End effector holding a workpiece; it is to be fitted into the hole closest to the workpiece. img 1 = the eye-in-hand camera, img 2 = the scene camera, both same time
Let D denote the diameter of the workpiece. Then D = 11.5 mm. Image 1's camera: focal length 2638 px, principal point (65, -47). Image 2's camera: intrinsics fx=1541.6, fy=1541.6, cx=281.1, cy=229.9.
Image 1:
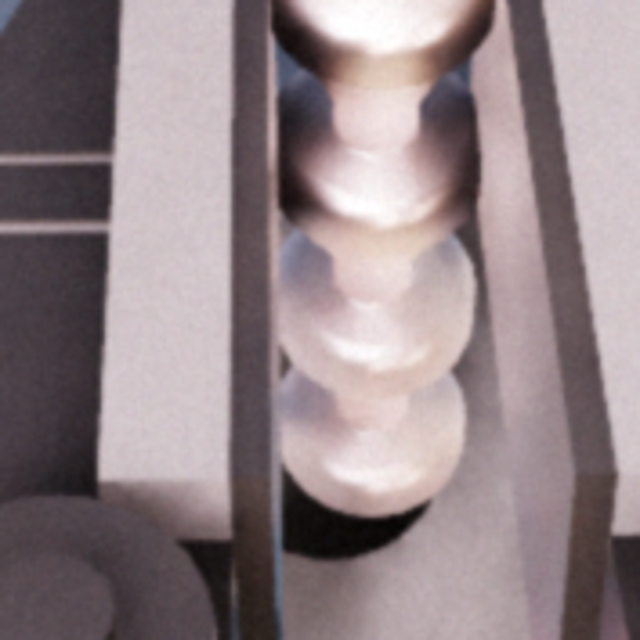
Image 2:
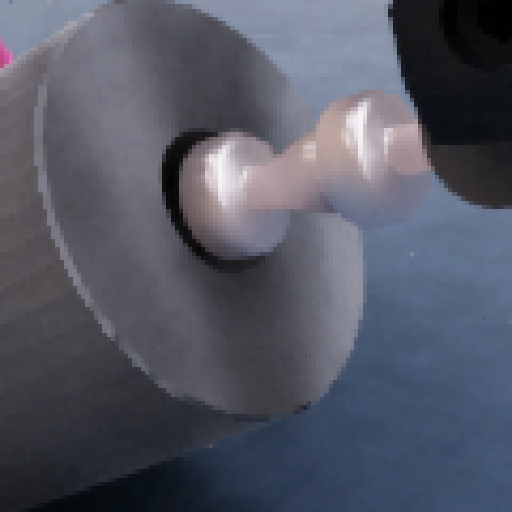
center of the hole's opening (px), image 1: (328, 447)
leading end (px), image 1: (369, 436)
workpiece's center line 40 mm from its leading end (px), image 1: (375, 83)
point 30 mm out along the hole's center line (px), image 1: (297, 278)
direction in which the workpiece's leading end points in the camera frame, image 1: [0.08, 0.59, 0.80]
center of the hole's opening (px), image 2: (218, 201)
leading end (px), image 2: (219, 200)
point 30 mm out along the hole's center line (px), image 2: (472, 75)
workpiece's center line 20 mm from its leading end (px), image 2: (392, 154)
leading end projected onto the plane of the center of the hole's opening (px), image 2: (201, 209)
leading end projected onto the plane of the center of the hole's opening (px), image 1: (371, 447)
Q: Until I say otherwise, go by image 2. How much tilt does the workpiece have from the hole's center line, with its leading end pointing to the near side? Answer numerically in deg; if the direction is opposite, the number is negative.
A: -3
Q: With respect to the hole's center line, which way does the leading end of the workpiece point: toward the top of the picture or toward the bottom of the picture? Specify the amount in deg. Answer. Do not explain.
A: up, 9 degrees
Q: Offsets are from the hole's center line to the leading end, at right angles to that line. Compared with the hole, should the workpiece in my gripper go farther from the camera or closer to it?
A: It should go farther from the camera.
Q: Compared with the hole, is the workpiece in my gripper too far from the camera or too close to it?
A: It's too close to the camera.
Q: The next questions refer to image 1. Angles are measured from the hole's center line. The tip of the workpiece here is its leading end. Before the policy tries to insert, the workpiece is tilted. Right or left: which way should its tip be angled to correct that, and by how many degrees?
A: Right, 4 degrees
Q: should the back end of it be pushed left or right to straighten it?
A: left
